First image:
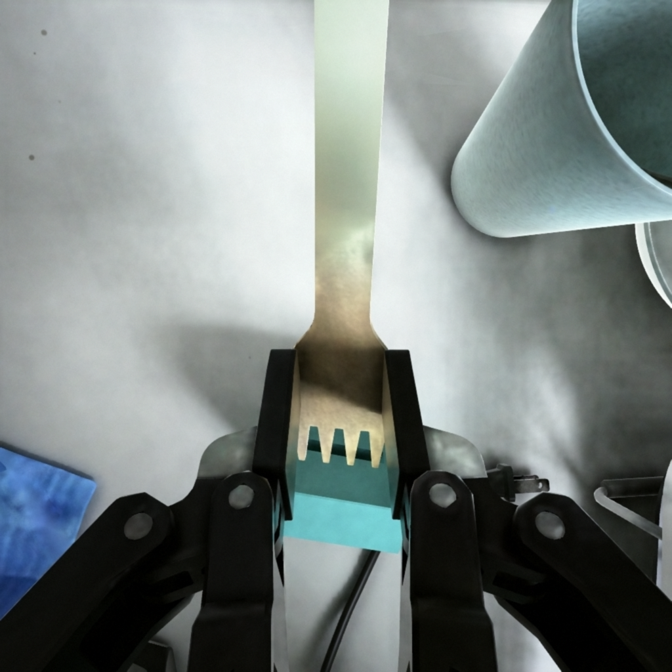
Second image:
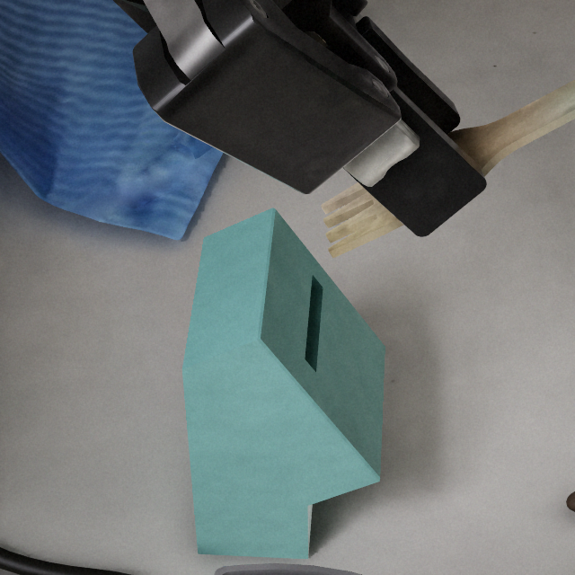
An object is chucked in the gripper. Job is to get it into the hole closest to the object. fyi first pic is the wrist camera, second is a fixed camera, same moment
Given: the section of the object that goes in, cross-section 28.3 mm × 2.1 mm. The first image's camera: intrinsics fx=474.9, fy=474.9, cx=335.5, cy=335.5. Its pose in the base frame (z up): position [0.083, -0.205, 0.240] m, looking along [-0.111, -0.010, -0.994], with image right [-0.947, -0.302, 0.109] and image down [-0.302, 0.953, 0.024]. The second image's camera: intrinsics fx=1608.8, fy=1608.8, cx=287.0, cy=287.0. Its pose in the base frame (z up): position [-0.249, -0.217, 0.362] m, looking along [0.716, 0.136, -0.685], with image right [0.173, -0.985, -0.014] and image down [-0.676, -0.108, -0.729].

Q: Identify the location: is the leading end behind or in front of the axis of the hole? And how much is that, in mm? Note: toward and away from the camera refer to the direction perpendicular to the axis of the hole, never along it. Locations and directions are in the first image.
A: 22.5 mm in front

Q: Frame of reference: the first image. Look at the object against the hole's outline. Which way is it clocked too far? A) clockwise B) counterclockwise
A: A

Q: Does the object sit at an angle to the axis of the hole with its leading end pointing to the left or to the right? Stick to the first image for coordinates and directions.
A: right

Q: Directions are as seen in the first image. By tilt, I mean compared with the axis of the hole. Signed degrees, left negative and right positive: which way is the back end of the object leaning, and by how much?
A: -13°

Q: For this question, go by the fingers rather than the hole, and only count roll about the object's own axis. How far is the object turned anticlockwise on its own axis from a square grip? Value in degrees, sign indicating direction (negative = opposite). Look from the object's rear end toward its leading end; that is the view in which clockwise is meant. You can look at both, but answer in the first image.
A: -7
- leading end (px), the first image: [338, 461]
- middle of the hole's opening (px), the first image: [342, 450]
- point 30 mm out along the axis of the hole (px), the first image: [363, 388]
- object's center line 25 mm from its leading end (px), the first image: [340, 396]
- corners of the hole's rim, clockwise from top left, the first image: [300, 437], [383, 452], [384, 463], [299, 448]
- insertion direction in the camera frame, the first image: [-0.23, 0.82, 0.52]
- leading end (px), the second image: [326, 230]
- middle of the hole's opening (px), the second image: [314, 322]
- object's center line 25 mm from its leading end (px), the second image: [413, 184]
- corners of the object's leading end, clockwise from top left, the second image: [320, 204], [324, 210], [332, 258], [328, 252]
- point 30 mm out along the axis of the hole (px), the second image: [414, 282]
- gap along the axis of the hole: 16.6 mm
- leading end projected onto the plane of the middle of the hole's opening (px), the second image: [271, 254]
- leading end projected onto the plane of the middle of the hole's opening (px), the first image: [326, 496]

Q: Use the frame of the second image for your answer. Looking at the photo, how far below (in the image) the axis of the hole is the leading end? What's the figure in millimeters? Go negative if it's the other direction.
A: -20.6
